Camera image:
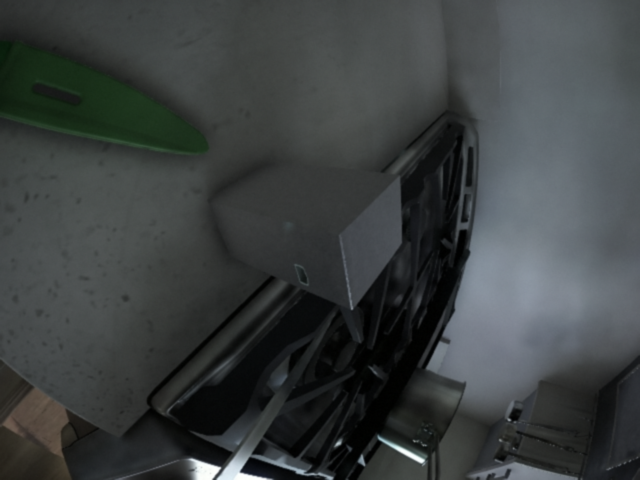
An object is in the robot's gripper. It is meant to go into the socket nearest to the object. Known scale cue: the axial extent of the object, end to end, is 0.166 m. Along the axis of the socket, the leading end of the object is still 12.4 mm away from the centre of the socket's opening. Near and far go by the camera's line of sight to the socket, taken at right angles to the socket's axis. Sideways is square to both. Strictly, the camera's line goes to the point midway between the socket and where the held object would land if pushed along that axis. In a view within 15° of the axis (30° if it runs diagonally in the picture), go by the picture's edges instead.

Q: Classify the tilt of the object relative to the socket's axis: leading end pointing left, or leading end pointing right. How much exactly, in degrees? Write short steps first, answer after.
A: Leading end at (334, 311)
50 mm back along its center line: (244, 452)
If it were straight, that would be at (222, 435)
The difference has a component of 26.5 px right
At about 3.86 px/mm, that's 26.5 / 3.86 = 6.9 mm
Its rear end leans asin(6.9 / 50) = 8° that way, so its leading end points left
Answer: left, 8°

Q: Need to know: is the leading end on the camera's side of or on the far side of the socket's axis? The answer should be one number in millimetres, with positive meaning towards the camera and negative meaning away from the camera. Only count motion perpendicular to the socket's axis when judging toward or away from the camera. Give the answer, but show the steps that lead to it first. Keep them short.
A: Leading end at (334, 311), socket at (302, 275)
Gap along the axis ≈ 12.4 mm
Pushed straight in, it lands at (355, 286)
Its miss has a component of 27.3 px towards the camera
Scale that way ≈ 1.41 px/mm
Offset = 27.3 / 1.41 = 19.4 mm
Answer: 19.4
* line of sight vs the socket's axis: 61°
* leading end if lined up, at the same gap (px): (281, 295)
